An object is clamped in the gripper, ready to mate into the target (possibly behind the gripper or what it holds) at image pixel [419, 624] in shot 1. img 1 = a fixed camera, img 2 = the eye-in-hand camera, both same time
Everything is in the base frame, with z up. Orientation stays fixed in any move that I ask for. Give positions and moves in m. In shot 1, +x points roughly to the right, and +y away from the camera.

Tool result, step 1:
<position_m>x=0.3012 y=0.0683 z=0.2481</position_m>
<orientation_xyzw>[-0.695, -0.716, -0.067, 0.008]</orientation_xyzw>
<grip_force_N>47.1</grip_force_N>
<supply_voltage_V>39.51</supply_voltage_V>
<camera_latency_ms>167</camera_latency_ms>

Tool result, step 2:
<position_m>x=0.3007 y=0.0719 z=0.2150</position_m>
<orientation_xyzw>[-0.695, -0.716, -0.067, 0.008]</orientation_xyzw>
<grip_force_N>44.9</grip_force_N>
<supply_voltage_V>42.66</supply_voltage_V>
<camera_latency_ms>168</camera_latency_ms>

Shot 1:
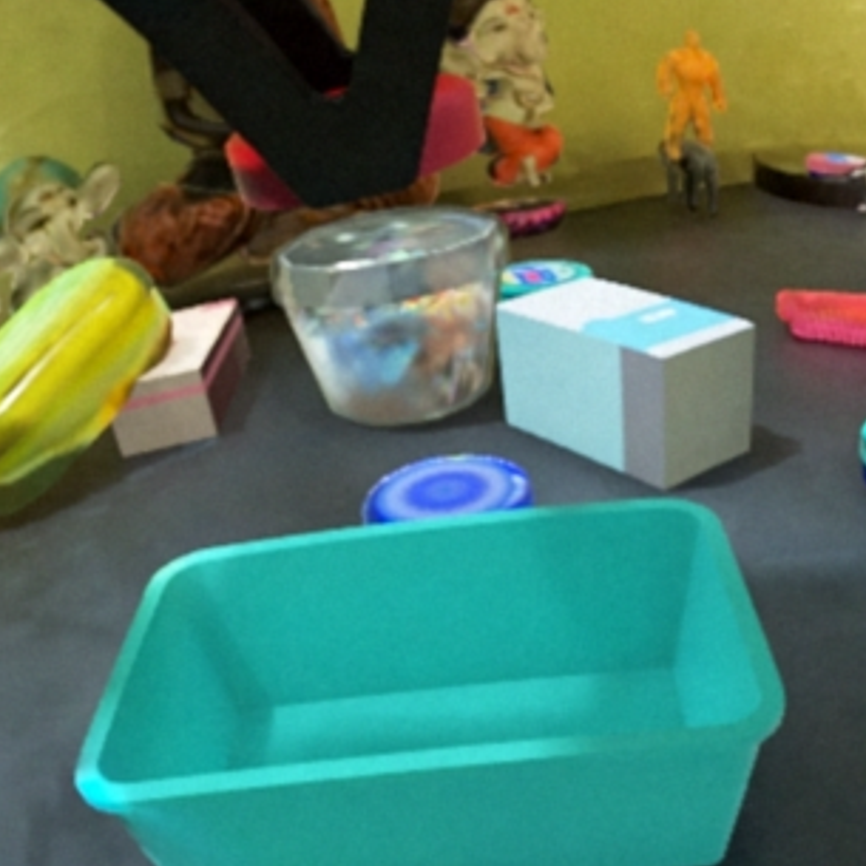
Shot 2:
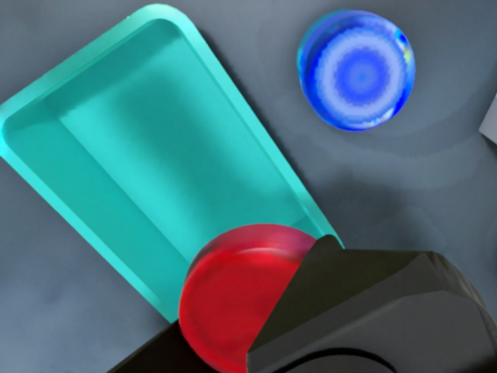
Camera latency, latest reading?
168 ms
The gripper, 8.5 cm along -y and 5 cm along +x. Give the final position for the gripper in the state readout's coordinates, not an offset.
x=0.3507 y=-0.0131 z=0.2150
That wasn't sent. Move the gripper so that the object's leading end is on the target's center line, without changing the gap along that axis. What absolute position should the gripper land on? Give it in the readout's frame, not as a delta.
x=0.3004 y=0.0531 z=0.2150
